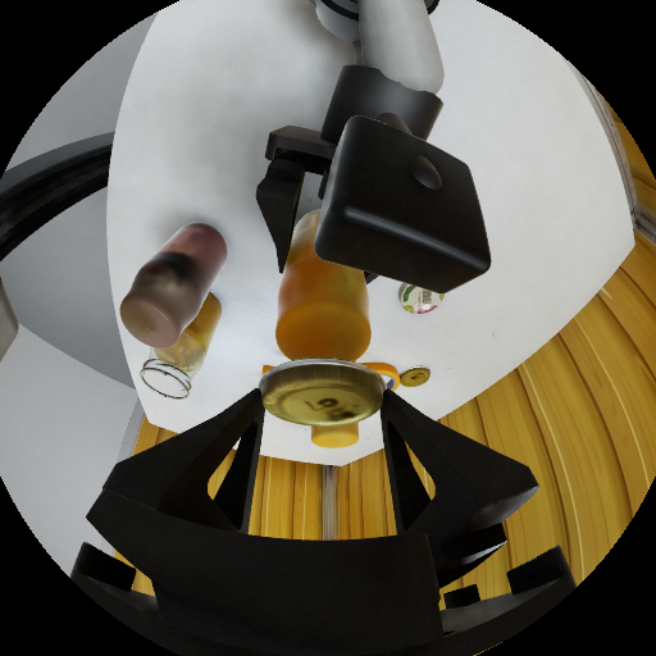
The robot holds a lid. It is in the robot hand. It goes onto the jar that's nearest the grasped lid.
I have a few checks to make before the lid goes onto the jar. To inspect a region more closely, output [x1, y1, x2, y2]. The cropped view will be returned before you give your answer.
[210, 250, 400, 440]
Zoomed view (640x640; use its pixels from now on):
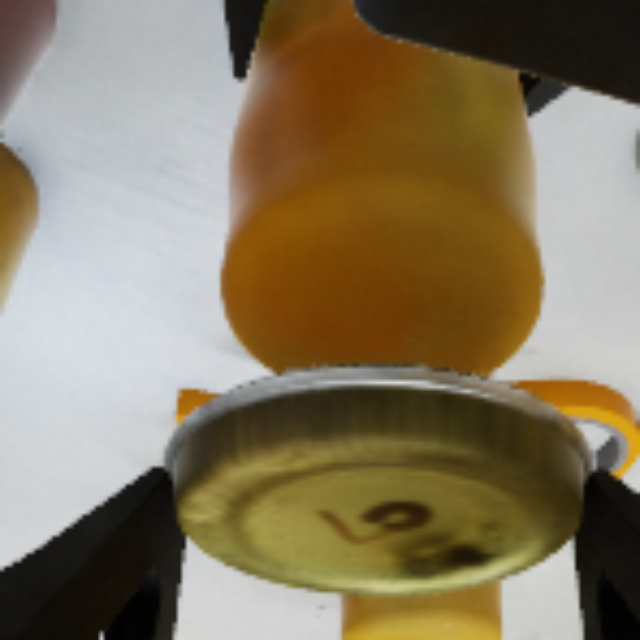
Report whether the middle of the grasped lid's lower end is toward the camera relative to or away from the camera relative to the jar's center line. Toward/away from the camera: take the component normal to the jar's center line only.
Away
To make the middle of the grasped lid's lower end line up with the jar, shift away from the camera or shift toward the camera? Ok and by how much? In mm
2.2 mm toward
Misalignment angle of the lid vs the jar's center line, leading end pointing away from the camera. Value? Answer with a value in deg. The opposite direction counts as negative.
-4
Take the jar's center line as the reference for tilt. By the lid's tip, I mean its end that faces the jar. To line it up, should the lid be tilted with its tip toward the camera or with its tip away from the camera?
Tilt it 4° with its tip away from the camera.
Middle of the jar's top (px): [382, 321]
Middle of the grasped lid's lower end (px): [378, 475]
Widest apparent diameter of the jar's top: 305 px
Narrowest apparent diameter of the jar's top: 203 px
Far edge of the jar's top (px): [382, 409]
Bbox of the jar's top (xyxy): [230, 205, 534, 408]
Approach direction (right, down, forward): [-0.01, -0.71, 0.70]
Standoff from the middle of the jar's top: 26.3 mm
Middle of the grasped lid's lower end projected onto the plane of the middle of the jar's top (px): [378, 330]
